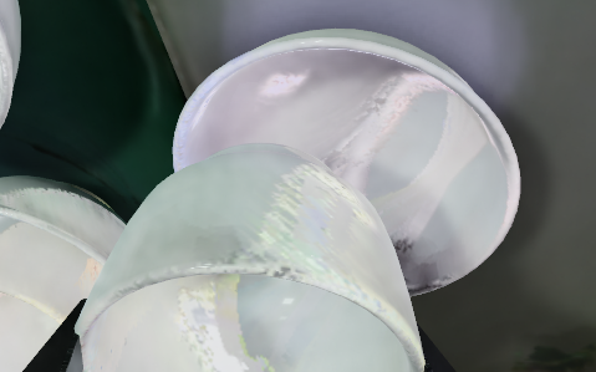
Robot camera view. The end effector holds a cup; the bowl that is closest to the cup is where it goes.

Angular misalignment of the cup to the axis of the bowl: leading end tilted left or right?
left
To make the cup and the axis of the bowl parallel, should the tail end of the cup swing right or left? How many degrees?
left, 8°
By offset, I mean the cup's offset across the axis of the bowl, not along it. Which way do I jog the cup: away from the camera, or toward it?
toward
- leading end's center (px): [265, 203]
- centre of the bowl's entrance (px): [338, 189]
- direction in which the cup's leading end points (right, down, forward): [0.05, -0.62, 0.78]
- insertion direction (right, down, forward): [0.19, -0.60, 0.77]
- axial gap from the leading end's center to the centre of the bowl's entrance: 5.7 mm
